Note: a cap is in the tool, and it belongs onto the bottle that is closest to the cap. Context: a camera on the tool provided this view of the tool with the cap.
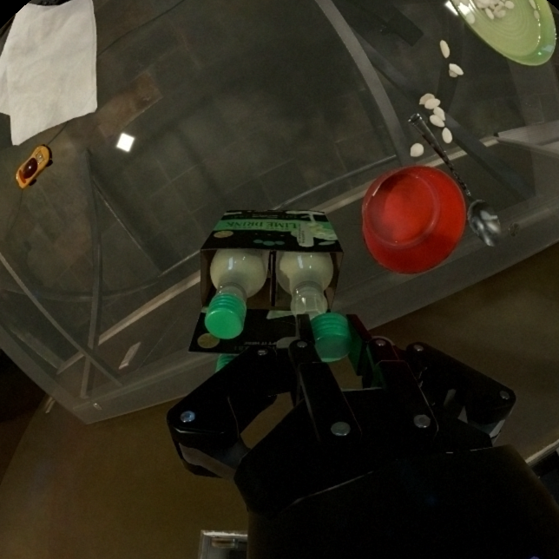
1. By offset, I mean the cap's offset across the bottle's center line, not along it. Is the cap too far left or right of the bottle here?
right

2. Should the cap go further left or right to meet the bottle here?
left

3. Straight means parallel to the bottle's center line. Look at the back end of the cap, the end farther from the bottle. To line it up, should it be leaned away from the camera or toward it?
Toward it
